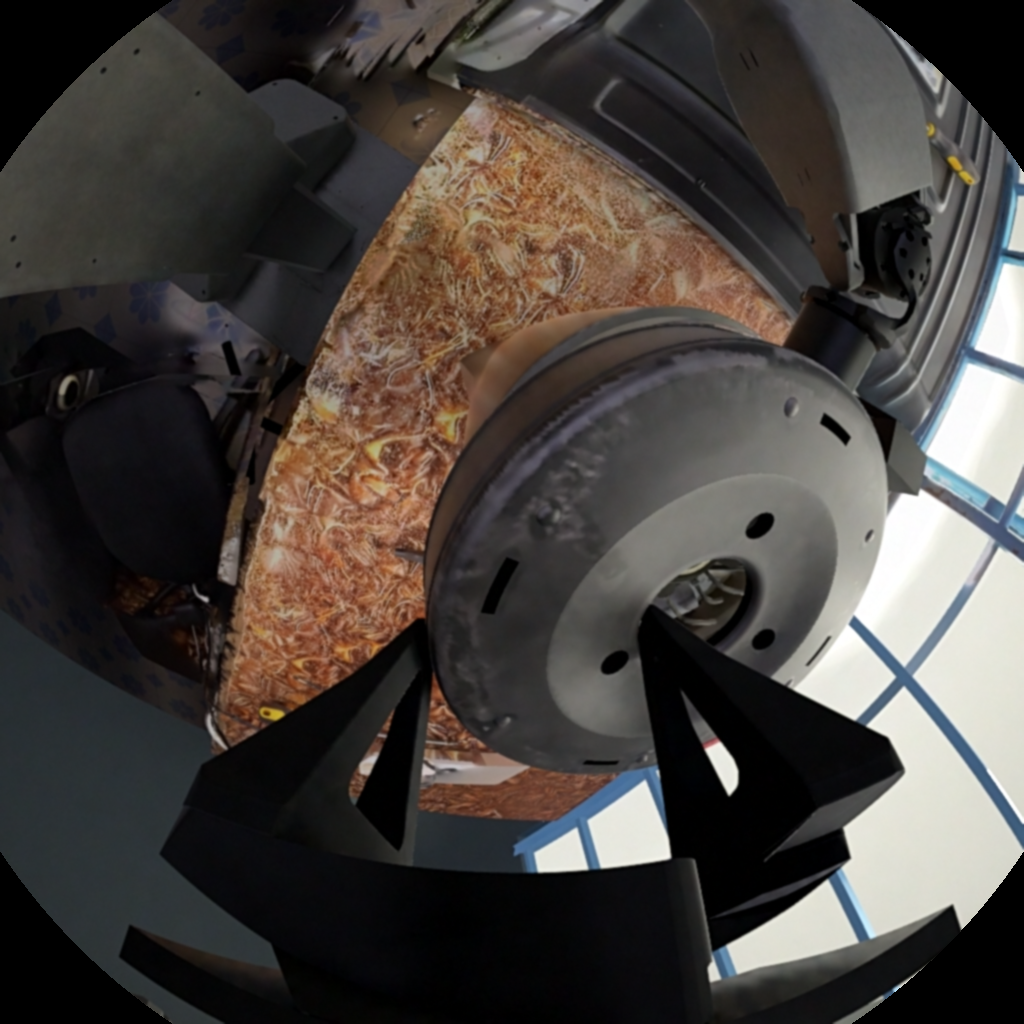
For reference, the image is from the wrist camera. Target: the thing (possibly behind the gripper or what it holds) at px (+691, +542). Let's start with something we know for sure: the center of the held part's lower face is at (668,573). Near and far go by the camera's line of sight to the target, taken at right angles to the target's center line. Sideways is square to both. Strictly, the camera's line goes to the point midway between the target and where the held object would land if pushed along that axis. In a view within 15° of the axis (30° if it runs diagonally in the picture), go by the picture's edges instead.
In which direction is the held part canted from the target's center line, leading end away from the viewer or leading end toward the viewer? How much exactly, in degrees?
1° away

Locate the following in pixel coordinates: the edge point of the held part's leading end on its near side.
(503,400)

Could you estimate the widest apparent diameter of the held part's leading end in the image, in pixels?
451

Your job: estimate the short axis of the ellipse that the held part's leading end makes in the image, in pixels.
354

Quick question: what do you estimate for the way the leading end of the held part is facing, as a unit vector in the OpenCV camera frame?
[-0.13, -0.44, 0.89]

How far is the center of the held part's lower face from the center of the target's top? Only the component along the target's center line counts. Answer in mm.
7 mm

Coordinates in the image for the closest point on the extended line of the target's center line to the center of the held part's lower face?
(702,554)

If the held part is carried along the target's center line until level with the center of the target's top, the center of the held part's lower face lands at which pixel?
(659,561)
